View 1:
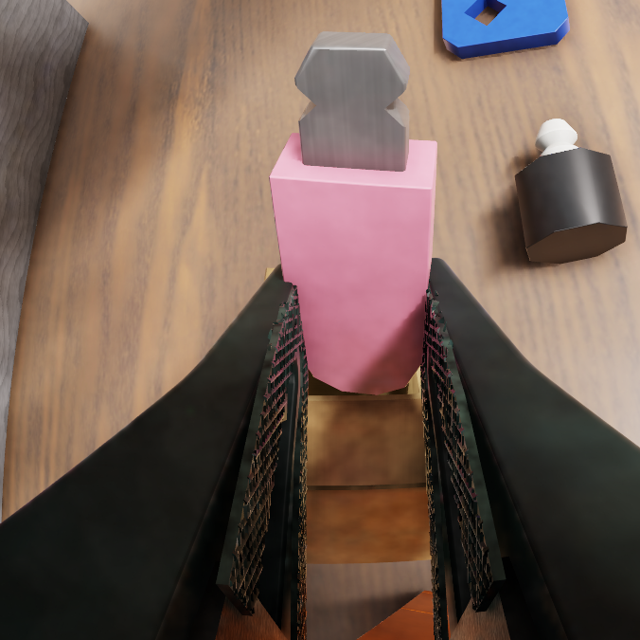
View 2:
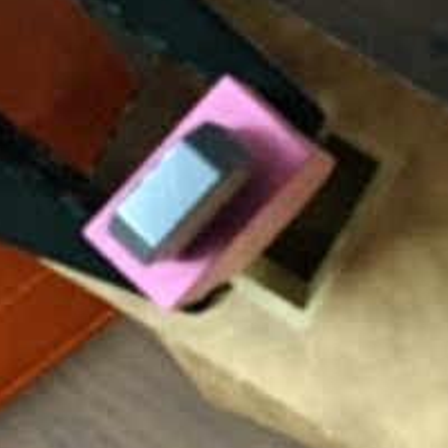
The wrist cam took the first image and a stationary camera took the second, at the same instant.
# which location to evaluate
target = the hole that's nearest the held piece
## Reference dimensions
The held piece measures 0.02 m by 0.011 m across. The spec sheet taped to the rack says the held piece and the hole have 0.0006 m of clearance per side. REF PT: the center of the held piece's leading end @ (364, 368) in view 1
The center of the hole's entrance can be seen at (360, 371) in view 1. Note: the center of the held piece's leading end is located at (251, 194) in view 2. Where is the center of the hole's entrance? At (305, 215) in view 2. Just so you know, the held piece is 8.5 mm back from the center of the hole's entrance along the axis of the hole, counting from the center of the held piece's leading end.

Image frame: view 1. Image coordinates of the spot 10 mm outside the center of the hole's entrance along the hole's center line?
(361, 334)
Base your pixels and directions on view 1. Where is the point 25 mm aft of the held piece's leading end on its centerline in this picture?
(360, 263)
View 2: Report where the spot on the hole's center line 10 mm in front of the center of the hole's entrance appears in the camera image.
(302, 224)
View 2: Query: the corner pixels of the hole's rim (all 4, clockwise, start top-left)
(306, 117), (390, 167), (304, 312), (220, 263)
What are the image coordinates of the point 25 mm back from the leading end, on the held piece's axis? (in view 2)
(223, 194)
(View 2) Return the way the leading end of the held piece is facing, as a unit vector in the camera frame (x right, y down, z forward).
[0.10, 0.07, 0.99]
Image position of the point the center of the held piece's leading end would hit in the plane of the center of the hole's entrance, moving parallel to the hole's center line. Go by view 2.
(255, 187)
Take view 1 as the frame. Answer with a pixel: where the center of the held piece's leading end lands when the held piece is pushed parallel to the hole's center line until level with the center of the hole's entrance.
(363, 399)
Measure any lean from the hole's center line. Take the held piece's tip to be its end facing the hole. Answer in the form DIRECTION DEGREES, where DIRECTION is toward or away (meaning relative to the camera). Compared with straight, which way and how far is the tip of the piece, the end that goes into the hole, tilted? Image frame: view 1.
away 5.6
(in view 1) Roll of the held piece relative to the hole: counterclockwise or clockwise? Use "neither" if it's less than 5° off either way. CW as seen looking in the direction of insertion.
Clockwise
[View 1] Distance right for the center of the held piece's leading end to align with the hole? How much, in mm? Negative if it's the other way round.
-0.7
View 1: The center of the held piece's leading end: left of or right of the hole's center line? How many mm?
0.7 mm right
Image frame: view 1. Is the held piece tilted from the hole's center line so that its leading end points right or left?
Right
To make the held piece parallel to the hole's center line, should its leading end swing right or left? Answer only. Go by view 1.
Left
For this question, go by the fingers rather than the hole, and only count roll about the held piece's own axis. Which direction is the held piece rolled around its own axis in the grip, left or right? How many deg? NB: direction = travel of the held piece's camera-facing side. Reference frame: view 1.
9.8° left
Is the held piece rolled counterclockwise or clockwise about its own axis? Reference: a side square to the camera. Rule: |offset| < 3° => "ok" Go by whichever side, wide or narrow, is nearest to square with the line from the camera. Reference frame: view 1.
Clockwise
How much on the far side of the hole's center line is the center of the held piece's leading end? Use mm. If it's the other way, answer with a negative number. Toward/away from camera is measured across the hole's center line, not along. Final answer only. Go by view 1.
-7.0
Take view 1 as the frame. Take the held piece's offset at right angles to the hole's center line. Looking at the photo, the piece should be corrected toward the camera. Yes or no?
No
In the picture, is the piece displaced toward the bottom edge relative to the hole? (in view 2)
No
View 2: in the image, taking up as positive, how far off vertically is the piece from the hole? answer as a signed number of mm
+3.4 mm
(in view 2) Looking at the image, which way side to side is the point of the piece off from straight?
Right
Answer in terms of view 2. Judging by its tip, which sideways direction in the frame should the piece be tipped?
Left
